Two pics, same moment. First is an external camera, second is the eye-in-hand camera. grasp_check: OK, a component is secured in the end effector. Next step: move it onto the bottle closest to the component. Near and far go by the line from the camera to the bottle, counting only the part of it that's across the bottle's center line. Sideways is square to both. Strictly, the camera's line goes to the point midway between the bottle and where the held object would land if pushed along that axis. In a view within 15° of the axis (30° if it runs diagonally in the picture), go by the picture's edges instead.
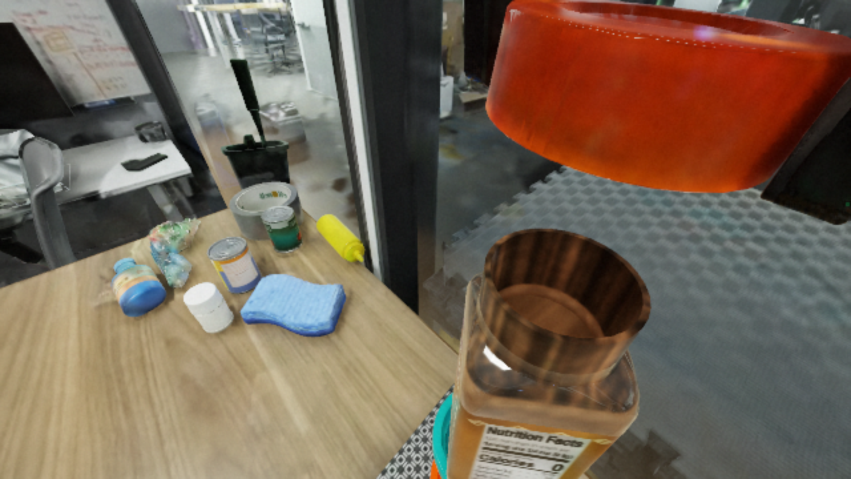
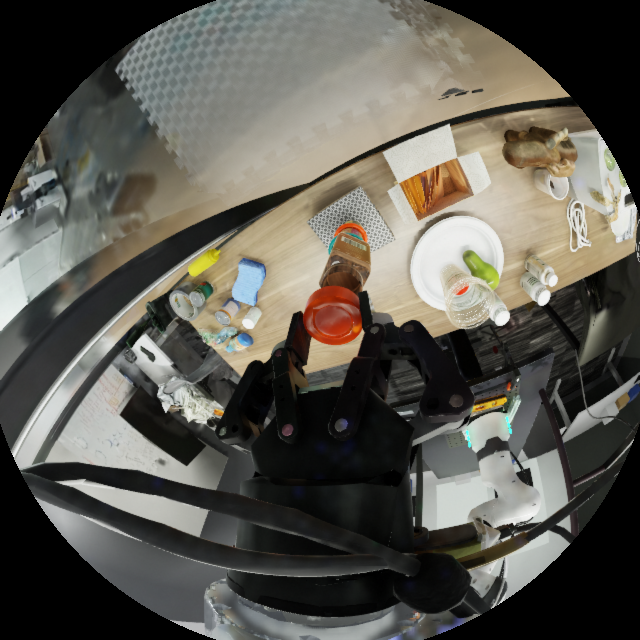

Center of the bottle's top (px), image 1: (563, 275)
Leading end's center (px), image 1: (613, 122)
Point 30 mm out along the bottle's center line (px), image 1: (609, 157)
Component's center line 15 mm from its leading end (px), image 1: (660, 17)
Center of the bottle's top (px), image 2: (341, 289)
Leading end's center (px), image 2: (334, 311)
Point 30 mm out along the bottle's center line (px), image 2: (338, 307)
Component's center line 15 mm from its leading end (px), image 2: (333, 322)
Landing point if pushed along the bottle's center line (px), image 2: (339, 288)
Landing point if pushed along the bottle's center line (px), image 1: (558, 269)
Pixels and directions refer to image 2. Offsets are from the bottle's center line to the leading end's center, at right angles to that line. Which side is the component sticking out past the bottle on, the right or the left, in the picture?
left
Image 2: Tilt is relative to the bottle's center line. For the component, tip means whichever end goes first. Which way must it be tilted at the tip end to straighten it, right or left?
right
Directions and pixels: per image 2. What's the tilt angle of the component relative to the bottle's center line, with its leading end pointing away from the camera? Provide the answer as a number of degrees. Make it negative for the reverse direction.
3
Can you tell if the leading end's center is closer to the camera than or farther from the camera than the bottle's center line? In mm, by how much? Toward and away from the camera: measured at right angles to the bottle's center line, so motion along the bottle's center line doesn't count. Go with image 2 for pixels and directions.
0 mm
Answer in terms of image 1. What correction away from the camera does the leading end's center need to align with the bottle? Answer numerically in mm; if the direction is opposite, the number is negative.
-2
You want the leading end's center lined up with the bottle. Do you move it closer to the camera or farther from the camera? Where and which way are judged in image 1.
Closer
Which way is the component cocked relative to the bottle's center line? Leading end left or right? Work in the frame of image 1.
Left
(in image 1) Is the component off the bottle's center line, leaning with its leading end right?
No
